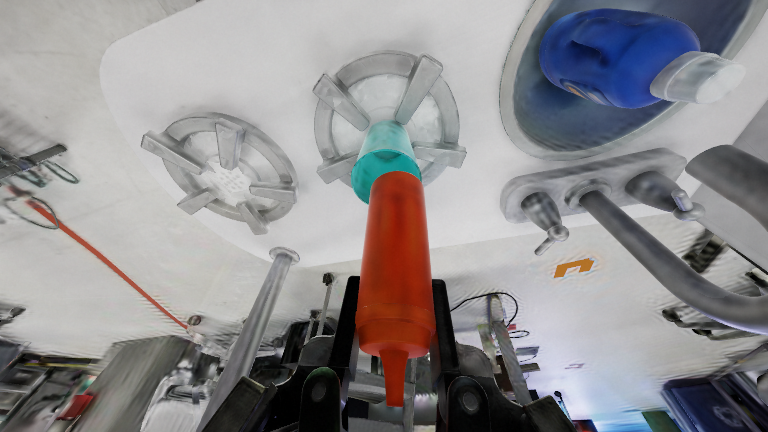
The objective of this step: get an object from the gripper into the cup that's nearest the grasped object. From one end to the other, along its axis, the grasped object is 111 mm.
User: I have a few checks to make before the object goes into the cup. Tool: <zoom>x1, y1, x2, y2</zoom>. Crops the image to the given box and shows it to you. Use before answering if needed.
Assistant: <zoom>230, 82, 580, 432</zoom>
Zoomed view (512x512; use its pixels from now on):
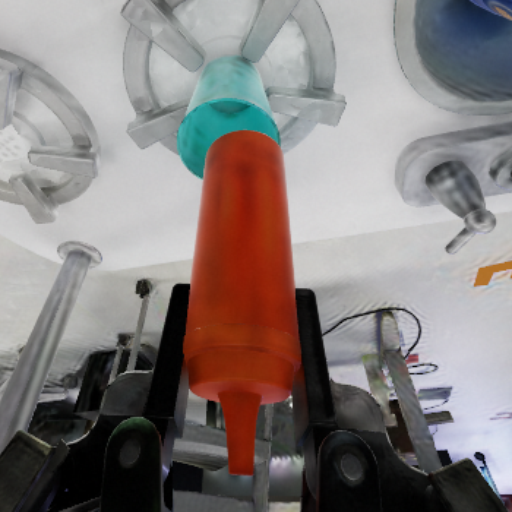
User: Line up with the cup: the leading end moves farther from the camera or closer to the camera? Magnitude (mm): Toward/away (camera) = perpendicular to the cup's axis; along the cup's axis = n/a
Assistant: 3.0 mm closer
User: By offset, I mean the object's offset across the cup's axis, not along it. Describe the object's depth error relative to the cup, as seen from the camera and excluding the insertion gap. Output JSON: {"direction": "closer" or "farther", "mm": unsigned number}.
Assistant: {"direction": "farther", "mm": 3.0}
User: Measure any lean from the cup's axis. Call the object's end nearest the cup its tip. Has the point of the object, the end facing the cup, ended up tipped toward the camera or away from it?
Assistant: Toward the camera
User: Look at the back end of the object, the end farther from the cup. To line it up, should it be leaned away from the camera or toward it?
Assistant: Toward it
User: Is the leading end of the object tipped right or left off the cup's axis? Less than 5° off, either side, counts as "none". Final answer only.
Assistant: none
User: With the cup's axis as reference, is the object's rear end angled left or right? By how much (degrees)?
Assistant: 2° left
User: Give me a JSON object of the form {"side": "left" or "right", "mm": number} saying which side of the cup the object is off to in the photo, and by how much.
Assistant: {"side": "right", "mm": 7.6}
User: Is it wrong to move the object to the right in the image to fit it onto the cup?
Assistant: Yes
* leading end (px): [244, 161]
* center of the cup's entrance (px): [228, 147]
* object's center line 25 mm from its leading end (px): [243, 200]
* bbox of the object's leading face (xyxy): [206, 128, 284, 188]
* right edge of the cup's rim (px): [278, 147]
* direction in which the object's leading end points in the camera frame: [0.05, -0.72, 0.69]
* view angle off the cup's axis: 34°
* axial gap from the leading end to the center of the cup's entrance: 6.9 mm
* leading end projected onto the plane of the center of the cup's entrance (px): [244, 152]
